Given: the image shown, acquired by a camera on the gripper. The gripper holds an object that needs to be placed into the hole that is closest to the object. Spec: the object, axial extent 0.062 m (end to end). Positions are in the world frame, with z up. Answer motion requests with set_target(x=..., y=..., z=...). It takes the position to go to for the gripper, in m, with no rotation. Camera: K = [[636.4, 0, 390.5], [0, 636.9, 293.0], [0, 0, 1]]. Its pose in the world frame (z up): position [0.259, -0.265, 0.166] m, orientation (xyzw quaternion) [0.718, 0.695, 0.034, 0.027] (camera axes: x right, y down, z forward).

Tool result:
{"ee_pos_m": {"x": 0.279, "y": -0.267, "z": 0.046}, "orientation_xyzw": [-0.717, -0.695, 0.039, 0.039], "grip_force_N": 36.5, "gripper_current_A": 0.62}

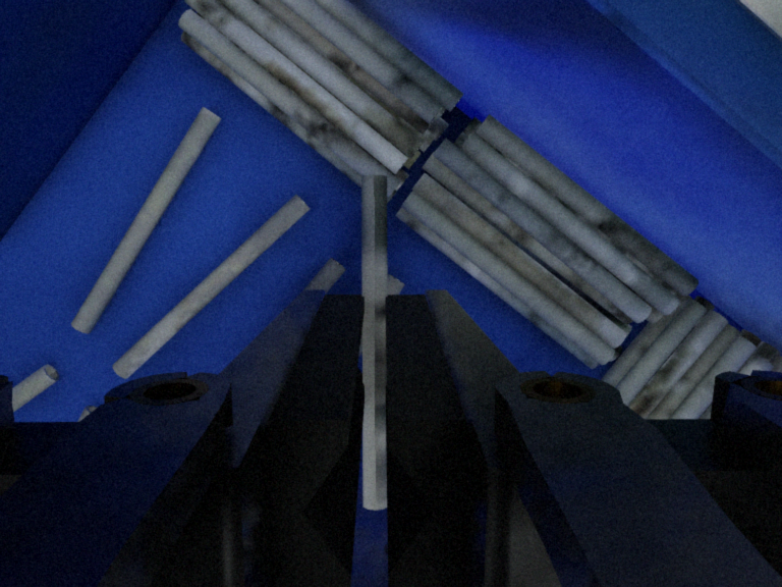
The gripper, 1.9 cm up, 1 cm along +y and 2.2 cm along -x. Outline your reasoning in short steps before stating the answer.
Now at {"x": 0.279, "y": -0.267, "z": 0.046}
Move by {"x": -0.022, "y": 0.010, "z": 0.019}
x: 0.279 - 0.022 = 0.257
y: -0.267 + 0.010 = -0.257
z: 0.046 + 0.019 = 0.065
Answer: set_target(x=0.257, y=-0.257, z=0.065)
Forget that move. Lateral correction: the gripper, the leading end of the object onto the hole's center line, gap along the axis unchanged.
set_target(x=0.279, y=-0.262, z=0.050)
